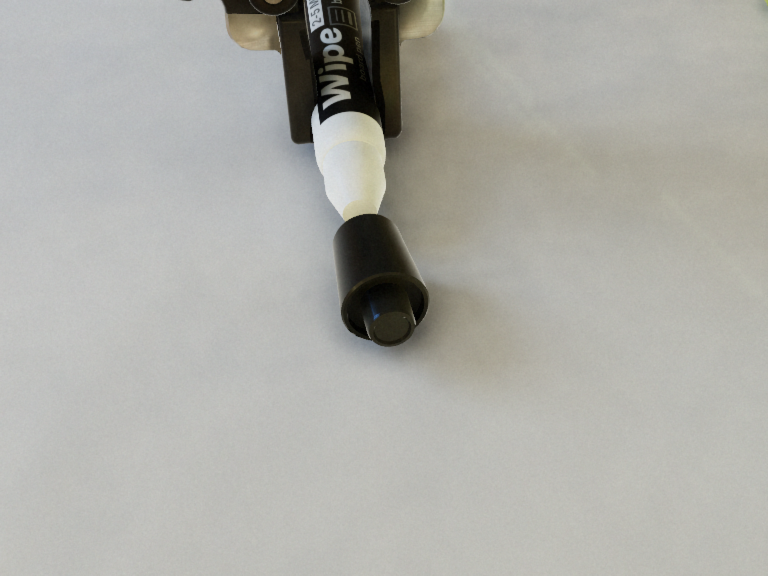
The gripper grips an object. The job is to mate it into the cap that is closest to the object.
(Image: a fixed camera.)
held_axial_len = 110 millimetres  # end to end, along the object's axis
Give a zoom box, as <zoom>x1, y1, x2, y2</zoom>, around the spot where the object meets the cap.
<zoom>250, 90, 470, 310</zoom>
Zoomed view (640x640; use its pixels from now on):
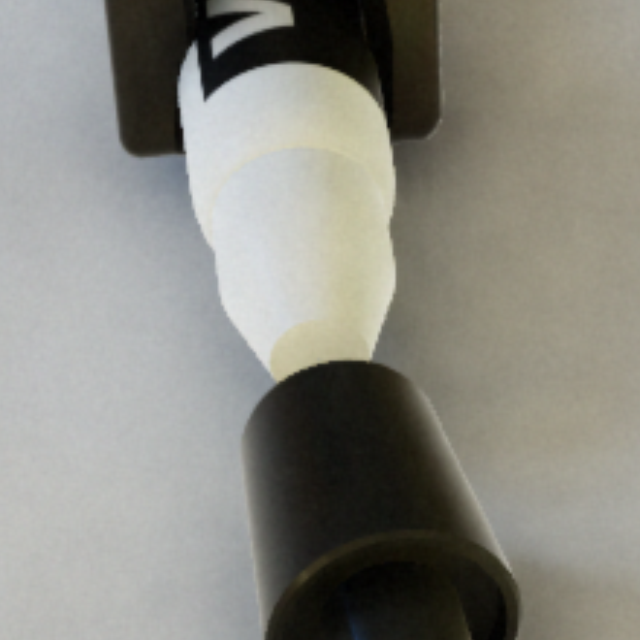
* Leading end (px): [319, 359]
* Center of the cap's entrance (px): [337, 439]
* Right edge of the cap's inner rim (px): [429, 412]
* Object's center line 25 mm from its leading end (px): [291, 172]
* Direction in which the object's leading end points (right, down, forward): [0.11, 0.67, -0.73]
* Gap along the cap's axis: 10.4 mm
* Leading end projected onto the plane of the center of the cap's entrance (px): [342, 438]
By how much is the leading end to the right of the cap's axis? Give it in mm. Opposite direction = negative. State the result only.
0.4
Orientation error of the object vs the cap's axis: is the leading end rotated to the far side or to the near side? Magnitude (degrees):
1° to the far side
